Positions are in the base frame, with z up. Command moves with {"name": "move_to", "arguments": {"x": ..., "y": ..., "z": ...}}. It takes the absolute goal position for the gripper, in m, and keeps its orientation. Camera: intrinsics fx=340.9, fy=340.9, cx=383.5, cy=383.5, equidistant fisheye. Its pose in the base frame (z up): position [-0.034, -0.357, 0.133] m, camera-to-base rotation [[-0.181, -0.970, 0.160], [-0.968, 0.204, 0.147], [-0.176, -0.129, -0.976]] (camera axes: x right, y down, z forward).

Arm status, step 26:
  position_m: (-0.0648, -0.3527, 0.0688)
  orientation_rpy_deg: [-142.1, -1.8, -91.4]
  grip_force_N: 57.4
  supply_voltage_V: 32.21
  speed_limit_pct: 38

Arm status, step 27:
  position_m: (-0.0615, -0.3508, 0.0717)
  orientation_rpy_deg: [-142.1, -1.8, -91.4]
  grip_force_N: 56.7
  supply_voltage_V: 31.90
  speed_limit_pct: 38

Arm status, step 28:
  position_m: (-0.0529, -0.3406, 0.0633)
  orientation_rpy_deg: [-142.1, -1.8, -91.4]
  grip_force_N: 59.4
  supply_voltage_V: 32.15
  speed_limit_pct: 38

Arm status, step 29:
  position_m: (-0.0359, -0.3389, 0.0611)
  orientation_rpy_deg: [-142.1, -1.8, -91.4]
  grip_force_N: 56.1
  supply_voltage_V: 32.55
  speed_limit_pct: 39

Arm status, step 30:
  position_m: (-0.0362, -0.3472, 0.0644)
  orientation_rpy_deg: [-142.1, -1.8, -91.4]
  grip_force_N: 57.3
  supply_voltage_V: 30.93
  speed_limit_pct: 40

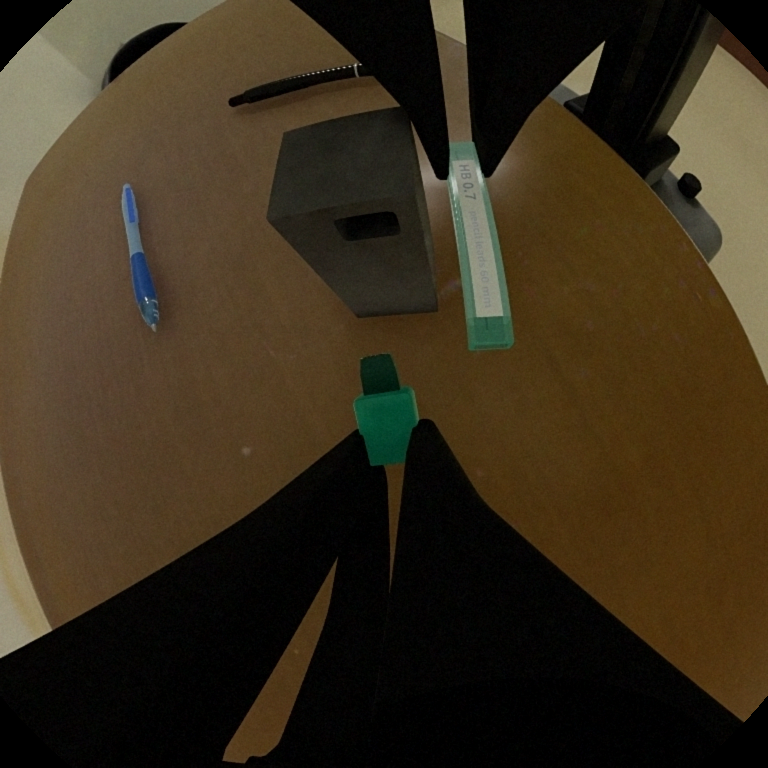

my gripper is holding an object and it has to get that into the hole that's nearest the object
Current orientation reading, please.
[-142.1, -1.8, -91.4]

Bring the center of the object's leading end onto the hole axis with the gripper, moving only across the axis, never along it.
{"name": "move_to", "arguments": {"x": -0.0359, "y": -0.3452, "z": 0.0615}}

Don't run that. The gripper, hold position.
{"name": "move_to", "arguments": {"x": -0.0362, "y": -0.3472, "z": 0.0644}}
